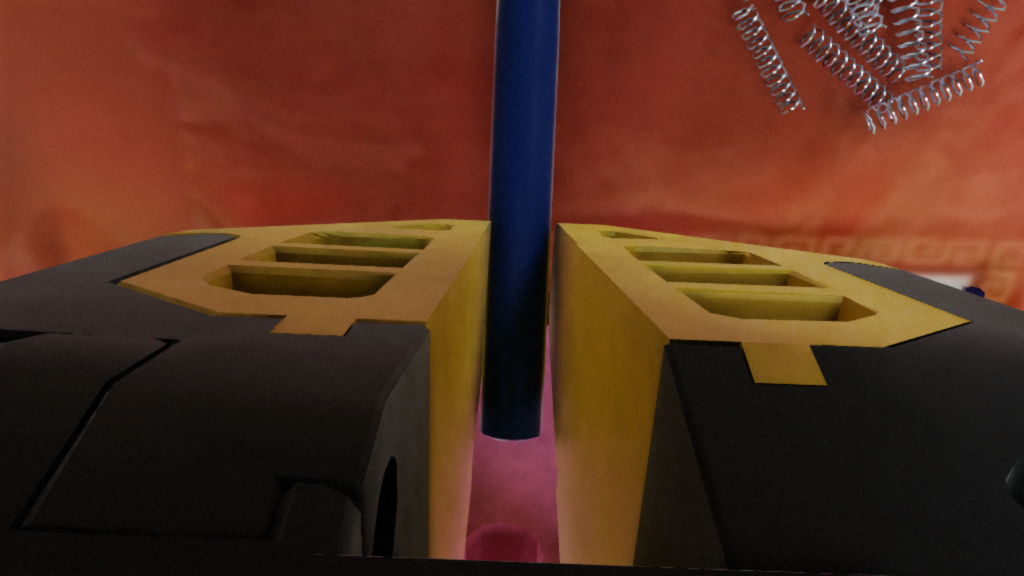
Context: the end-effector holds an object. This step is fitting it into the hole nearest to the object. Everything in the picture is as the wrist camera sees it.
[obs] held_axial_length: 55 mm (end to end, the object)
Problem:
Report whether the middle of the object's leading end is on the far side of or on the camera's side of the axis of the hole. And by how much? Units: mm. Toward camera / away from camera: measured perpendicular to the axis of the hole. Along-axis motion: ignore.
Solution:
0.3 mm to the camera's side
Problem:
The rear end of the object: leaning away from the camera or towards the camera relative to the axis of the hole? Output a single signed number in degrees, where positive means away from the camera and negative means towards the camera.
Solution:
33
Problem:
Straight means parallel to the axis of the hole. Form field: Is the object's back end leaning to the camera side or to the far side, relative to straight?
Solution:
The back end leans 33° to the far side.
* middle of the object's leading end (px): (510, 436)
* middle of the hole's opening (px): (501, 555)
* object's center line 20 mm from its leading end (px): (517, 259)
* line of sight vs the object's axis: 75°
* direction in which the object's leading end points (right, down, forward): [-0.04, 0.99, 0.11]
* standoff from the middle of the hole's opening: 22.5 mm
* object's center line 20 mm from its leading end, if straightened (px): (516, 299)
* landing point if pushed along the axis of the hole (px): (505, 557)
